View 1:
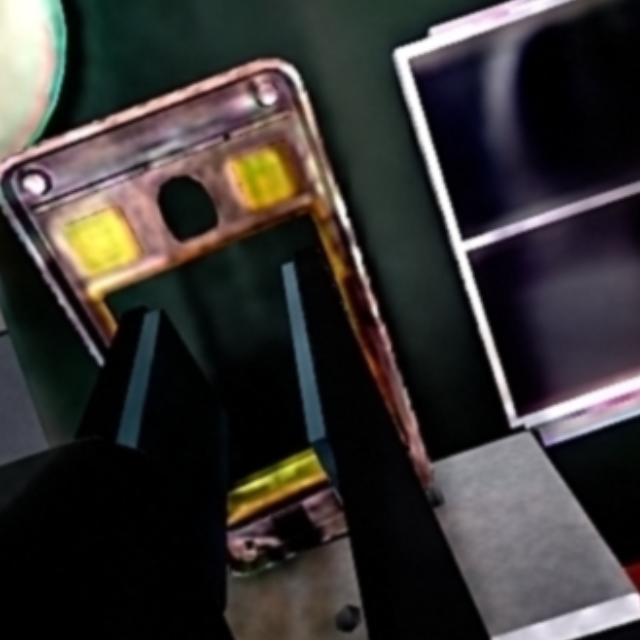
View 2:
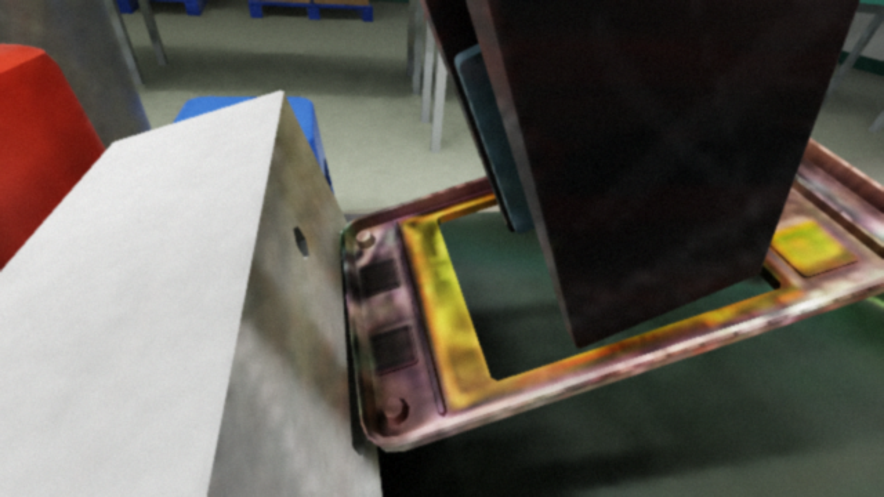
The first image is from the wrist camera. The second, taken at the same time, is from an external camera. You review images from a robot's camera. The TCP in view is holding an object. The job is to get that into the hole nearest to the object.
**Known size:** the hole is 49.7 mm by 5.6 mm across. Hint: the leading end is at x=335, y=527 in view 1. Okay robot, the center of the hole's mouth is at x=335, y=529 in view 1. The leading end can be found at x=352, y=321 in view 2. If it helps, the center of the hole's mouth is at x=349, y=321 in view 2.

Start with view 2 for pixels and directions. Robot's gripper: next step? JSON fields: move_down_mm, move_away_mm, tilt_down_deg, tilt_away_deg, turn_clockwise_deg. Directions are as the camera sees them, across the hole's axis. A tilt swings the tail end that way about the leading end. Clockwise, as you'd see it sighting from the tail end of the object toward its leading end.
{"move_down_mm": -0.2, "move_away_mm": 0.0, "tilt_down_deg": 0, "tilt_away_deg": 1, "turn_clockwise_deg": 8}
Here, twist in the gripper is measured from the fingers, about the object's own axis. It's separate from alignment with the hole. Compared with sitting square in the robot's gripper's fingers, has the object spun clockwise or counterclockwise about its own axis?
Counterclockwise
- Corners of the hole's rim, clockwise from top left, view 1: x=232, y=553, x=438, y=484, x=446, y=503, x=231, y=575
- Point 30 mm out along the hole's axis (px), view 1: x=287, y=429
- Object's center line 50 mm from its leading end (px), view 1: x=251, y=347
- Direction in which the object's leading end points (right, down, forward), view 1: [0.32, 0.86, 0.41]
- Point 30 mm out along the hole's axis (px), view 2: x=501, y=271
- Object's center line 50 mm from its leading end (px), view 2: x=605, y=239
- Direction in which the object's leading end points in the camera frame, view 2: [-0.95, 0.31, -0.01]
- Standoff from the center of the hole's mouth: 0 mm
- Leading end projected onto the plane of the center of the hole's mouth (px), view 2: x=349, y=322
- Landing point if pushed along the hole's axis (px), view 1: x=336, y=529
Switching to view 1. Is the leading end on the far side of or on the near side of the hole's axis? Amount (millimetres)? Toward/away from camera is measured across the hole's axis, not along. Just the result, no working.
0 mm
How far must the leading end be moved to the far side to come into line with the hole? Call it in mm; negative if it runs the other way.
0
